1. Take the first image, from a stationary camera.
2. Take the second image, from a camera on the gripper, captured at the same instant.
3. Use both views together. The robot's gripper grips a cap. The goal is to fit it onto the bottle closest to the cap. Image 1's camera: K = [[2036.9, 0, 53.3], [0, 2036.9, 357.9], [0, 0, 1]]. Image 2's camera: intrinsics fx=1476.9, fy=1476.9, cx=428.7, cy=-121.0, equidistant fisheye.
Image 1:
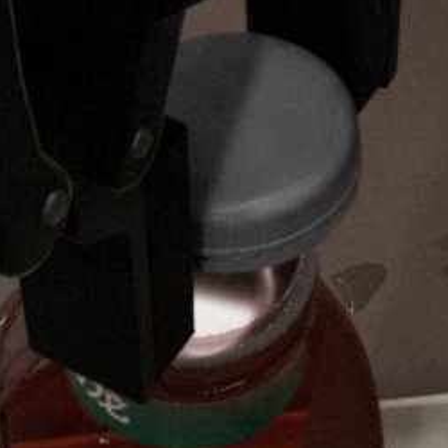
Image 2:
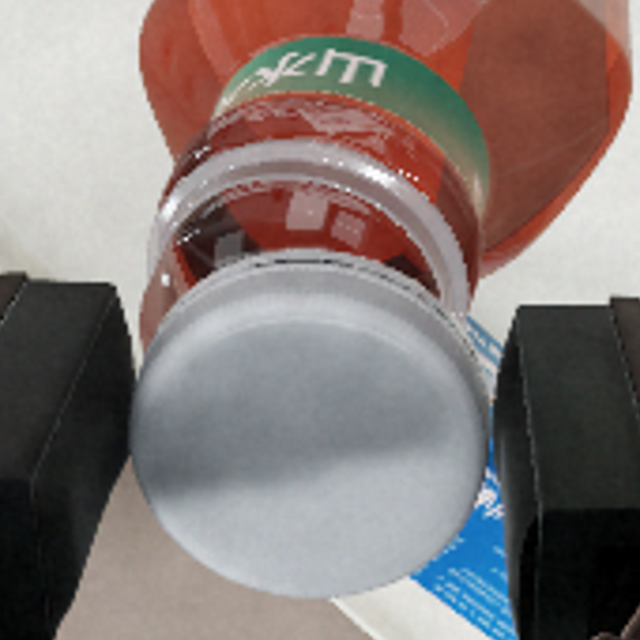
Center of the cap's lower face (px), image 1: [229, 171]
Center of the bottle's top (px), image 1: [192, 204]
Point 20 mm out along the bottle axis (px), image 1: [196, 136]
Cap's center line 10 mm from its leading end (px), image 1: [226, 127]
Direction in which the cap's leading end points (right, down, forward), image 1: [0.11, 0.59, 0.80]
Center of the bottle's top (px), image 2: [283, 349]
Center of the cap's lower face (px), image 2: [313, 410]
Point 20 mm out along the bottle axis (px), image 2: [246, 452]
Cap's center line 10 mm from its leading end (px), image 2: [306, 451]
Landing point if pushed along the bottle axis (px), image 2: [323, 377]
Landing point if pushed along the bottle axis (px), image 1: [227, 193]
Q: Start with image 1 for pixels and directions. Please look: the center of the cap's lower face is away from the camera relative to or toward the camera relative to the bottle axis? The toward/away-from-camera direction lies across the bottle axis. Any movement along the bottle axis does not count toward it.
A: Away
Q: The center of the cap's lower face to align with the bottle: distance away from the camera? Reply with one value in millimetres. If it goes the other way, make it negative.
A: -2.4
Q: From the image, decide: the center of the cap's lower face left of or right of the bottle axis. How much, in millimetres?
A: 5.3 mm right
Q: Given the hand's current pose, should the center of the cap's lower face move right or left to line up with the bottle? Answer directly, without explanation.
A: Left
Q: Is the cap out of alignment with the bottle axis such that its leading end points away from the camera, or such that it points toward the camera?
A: Toward
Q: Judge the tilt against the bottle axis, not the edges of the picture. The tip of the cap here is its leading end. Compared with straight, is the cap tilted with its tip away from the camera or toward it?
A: It's tilted with its tip toward the camera.
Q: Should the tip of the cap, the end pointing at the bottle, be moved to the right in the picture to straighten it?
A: No
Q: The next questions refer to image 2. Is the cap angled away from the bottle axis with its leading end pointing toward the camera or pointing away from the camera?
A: Away
